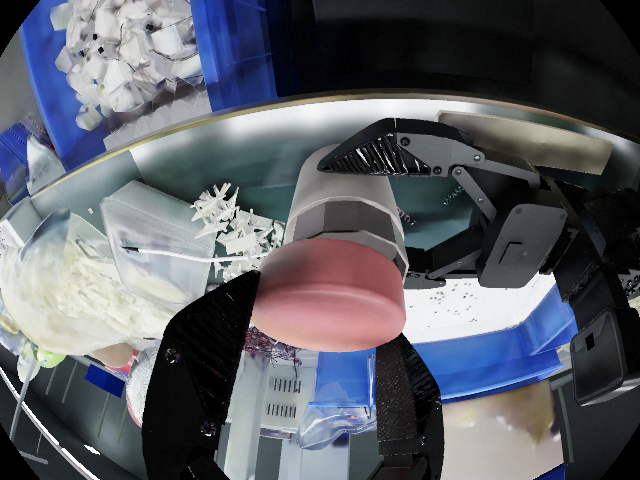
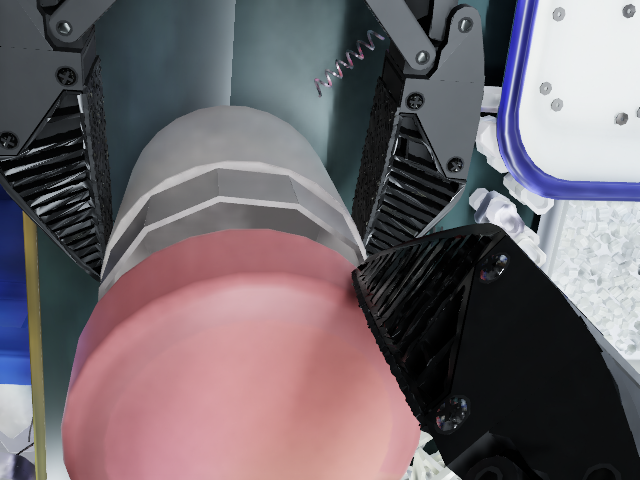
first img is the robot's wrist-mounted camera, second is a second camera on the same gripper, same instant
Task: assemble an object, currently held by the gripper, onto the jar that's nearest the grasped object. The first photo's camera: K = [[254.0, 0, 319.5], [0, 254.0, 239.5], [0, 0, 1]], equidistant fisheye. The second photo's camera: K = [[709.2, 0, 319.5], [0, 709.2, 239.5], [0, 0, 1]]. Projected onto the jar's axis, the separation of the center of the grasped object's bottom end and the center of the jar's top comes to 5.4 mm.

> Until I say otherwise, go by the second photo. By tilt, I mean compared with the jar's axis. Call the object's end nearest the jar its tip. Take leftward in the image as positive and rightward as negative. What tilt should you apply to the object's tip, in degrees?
-4°
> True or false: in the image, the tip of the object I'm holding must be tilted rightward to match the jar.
True
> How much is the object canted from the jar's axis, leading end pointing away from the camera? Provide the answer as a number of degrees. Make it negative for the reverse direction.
-2
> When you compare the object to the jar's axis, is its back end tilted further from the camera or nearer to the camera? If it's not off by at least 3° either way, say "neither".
neither
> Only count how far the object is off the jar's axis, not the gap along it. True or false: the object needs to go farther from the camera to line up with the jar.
False
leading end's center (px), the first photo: (329, 285)
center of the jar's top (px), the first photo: (344, 277)
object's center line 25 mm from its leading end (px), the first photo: (325, 327)
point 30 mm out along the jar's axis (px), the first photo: (344, 325)
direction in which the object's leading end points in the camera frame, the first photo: [0.09, -0.74, 0.67]
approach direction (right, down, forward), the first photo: [0.06, -0.69, 0.72]
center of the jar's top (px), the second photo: (242, 332)
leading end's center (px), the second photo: (241, 372)
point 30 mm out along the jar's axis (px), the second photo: (247, 401)
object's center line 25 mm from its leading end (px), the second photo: (252, 438)
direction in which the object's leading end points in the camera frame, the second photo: [-0.20, -0.41, 0.89]
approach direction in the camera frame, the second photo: [-0.14, -0.38, 0.92]
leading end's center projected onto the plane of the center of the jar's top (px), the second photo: (240, 361)
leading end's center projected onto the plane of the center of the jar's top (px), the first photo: (329, 278)
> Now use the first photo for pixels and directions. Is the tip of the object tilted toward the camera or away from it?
toward
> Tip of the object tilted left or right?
Right
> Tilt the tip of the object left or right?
Left
